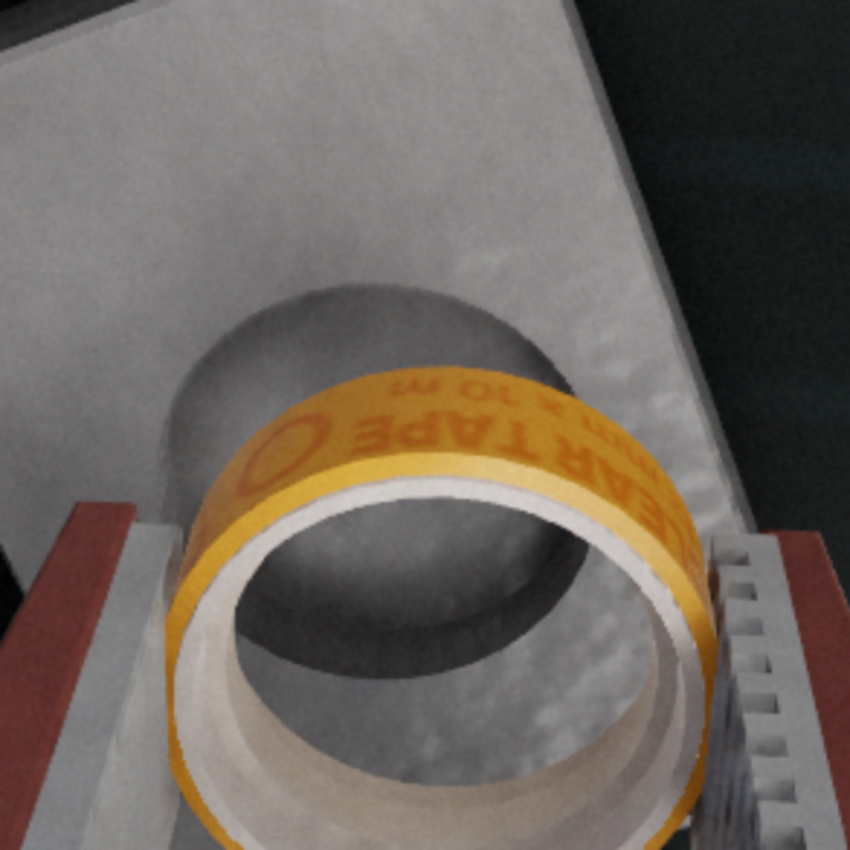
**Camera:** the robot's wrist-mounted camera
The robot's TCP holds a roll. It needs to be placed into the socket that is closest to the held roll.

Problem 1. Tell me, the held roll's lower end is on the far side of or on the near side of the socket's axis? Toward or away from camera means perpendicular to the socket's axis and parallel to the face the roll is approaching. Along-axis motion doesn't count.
near side

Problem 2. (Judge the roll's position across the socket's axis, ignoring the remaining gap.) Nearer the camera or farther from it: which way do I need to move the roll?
Farther from it.

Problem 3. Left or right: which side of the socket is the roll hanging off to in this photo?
right

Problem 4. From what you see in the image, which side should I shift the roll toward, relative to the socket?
The left

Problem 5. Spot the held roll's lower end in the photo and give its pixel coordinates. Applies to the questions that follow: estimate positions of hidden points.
(446,601)

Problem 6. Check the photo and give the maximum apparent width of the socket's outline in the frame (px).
445

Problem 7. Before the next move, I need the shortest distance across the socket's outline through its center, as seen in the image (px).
393

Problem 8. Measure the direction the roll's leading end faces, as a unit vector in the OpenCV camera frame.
[0.00, -0.47, 0.88]

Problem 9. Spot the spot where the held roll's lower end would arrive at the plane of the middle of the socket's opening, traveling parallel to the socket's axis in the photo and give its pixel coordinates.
(455,404)
